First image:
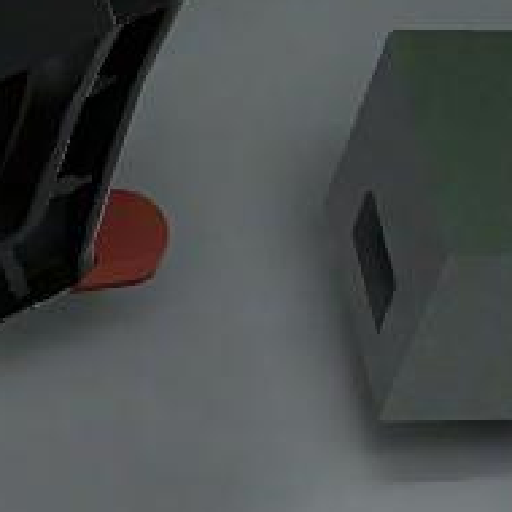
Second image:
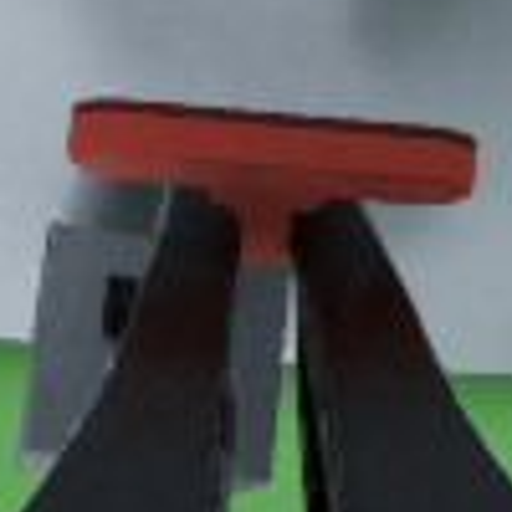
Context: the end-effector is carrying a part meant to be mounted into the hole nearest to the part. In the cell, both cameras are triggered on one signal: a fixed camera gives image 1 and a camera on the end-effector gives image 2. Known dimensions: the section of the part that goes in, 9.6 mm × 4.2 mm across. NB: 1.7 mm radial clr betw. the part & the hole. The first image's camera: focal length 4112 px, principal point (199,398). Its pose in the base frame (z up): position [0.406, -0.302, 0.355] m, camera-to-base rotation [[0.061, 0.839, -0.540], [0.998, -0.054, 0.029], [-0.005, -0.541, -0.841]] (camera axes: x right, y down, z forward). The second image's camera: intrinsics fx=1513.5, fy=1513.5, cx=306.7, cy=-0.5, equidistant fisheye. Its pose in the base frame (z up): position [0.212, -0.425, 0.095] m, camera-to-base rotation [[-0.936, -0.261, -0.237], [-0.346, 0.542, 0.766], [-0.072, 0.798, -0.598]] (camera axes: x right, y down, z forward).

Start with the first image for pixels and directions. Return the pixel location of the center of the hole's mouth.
(373,259)
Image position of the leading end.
(163,230)
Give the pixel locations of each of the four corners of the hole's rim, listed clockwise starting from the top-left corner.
(370,183), (397,287), (377,335), (351,231)
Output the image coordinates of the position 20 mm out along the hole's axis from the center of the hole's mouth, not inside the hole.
(177,260)
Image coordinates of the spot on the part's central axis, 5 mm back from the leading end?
(117,235)
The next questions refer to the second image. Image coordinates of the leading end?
(263,246)
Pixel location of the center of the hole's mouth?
(160,314)
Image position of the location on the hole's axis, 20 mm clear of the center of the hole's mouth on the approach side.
(186,280)
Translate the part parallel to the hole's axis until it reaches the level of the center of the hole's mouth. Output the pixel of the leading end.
(231,282)
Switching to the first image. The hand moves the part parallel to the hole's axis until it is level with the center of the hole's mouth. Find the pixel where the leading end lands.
(346,229)
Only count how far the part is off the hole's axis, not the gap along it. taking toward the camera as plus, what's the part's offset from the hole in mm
-8.5 mm
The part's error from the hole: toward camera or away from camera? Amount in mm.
Away from camera, 8.5 mm.
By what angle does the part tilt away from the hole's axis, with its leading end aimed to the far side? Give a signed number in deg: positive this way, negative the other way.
9
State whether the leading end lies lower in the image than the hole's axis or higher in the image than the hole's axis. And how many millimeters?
Higher, 3.0 mm
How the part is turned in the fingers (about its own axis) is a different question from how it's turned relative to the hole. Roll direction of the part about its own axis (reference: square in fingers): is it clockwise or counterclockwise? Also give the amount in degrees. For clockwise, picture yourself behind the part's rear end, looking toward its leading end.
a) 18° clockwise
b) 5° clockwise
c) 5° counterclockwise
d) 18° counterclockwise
b
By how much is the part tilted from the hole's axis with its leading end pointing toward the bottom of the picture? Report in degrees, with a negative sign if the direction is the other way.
-6
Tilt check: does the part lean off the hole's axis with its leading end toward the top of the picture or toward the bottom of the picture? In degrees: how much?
Up, 6°
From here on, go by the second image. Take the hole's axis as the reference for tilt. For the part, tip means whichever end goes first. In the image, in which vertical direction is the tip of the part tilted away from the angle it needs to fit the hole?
Up
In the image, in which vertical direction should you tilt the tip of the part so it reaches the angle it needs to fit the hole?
Down
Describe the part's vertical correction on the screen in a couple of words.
Move it down
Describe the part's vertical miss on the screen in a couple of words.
Too far up
